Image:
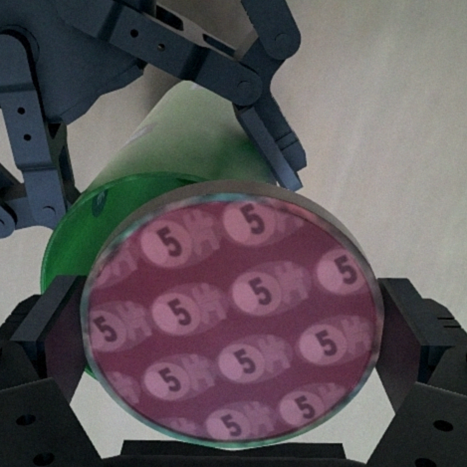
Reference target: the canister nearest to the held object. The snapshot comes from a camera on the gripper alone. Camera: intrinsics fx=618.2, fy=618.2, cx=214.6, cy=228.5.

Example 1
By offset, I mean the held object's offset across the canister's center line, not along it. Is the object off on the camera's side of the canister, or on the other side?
the camera's side
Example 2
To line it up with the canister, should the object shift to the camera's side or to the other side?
the other side
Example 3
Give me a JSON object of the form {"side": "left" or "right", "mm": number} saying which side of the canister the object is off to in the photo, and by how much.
{"side": "right", "mm": 17}
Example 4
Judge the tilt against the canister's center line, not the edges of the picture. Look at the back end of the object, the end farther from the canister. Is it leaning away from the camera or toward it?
Away
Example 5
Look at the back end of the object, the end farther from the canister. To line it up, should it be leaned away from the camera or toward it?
Toward it
